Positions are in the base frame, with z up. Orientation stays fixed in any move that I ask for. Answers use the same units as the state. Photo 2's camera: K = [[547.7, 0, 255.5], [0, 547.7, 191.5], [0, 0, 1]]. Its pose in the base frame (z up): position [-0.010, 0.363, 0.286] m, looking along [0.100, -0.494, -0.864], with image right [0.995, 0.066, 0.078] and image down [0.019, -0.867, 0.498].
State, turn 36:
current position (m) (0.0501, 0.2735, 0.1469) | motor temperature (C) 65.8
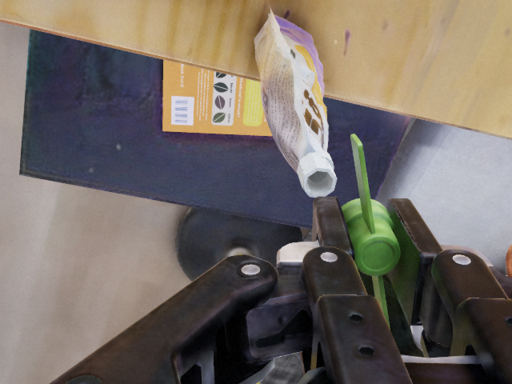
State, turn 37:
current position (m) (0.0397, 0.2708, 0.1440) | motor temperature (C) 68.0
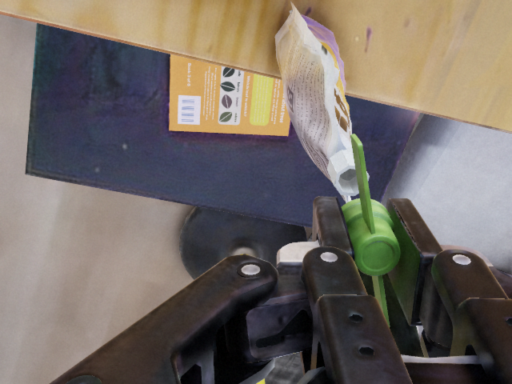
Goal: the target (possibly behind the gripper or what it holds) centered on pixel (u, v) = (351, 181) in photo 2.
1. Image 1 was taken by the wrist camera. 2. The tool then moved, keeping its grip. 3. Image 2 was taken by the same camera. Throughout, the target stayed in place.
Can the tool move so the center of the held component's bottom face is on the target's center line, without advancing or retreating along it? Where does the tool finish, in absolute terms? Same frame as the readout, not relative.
(0.0426, 0.2723, 0.1440)
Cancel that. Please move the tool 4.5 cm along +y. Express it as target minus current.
(0.0000, 0.0450, 0.0000)
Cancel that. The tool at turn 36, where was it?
(0.0501, 0.2735, 0.1469)
